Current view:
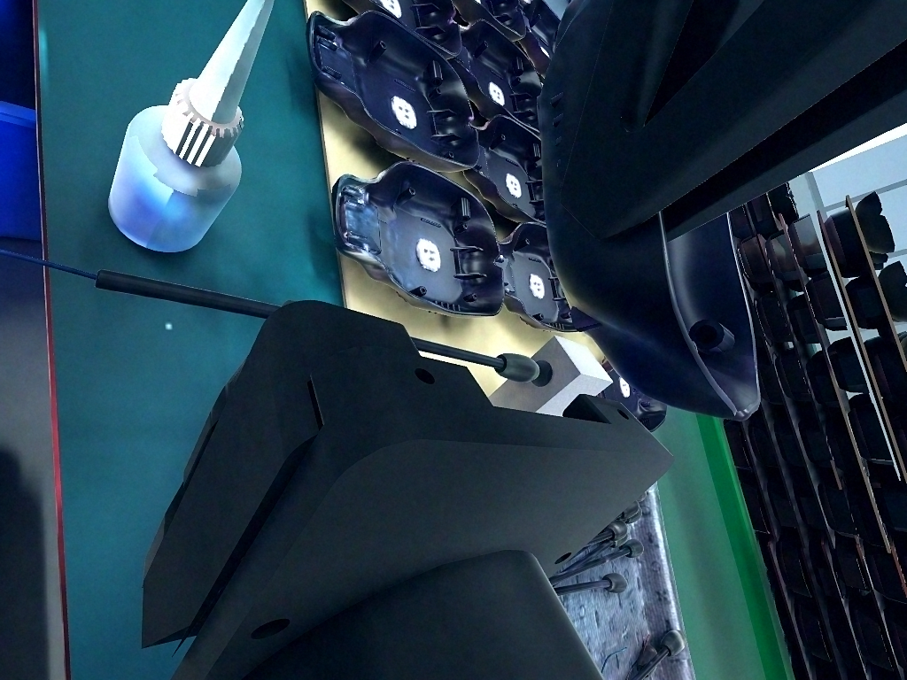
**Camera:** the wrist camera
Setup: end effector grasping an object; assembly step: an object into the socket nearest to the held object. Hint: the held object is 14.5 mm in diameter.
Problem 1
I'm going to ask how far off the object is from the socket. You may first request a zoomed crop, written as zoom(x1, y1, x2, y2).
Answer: zoom(480, 270, 620, 410)
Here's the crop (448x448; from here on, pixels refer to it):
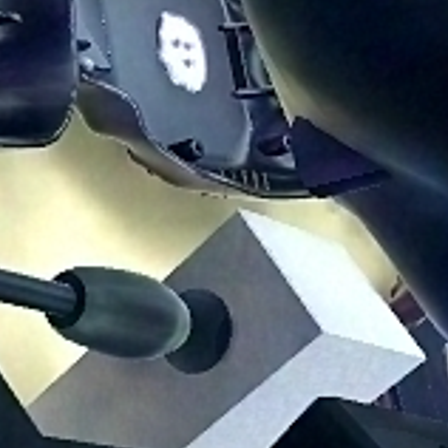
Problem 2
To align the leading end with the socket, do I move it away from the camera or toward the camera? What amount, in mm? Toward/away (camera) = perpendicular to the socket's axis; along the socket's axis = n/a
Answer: Away, 4.0 mm
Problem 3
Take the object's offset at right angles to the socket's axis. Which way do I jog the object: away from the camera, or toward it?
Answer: away
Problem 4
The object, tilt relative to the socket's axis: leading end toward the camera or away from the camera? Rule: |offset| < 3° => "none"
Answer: none
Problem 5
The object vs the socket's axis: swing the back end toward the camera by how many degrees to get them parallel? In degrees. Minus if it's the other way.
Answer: 0.4
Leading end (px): (167, 324)
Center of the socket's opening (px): (194, 330)
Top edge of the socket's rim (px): (204, 288)
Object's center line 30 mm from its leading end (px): (54, 299)
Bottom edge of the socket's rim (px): (185, 373)
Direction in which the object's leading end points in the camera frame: [0.72, 0.18, 0.67]
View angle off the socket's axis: 34.7°
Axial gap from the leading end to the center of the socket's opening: 13.9 mm
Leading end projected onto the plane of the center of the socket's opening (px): (213, 334)
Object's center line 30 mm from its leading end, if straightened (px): (55, 298)
